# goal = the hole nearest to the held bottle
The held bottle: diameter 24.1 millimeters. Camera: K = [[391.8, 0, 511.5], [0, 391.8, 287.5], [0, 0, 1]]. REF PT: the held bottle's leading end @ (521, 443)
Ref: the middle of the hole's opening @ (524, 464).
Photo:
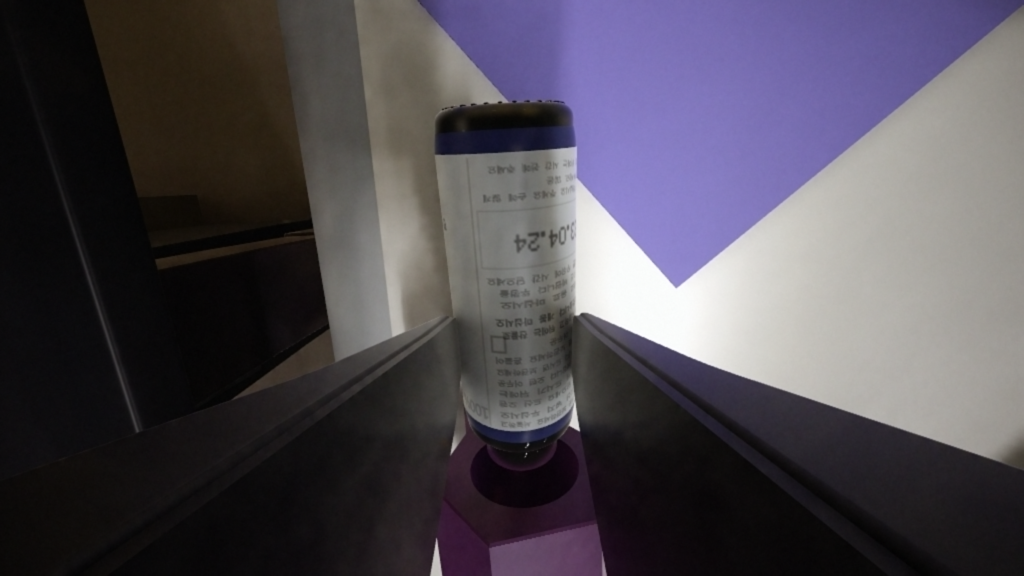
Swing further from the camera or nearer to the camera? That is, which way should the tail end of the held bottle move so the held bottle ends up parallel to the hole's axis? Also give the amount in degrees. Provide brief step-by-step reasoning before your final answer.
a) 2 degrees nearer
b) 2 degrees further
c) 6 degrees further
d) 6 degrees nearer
Leading end at (521, 443)
50 mm back along its center line: (509, 228)
If it were straight, that would be at (506, 224)
The difference has a component of 2.9 px nearer to the camera
At about 0.54 px/mm, that's 2.9 / 0.54 = 5.4 mm
Its tail end leans asin(5.4 / 50) = 6° that way, so its leading end points further from the camera
Final answer: c

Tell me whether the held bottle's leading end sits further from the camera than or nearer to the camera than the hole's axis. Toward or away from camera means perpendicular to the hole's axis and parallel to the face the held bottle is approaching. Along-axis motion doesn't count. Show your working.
Leading end at (521, 443), hole at (524, 464)
Gap along the axis ≈ 7.8 mm
Pushed straight in, it lands at (523, 471)
Its miss has a component of 6.9 px nearer to the camera
Scale that way ≈ 2.95 px/mm
Offset = 6.9 / 2.95 = 2.3 mm
Final answer: Nearer
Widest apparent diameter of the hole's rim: 109 px
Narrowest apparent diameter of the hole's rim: 76 px
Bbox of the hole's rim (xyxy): [470, 431, 578, 507]
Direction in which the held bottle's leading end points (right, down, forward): [0.05, 0.93, 0.36]
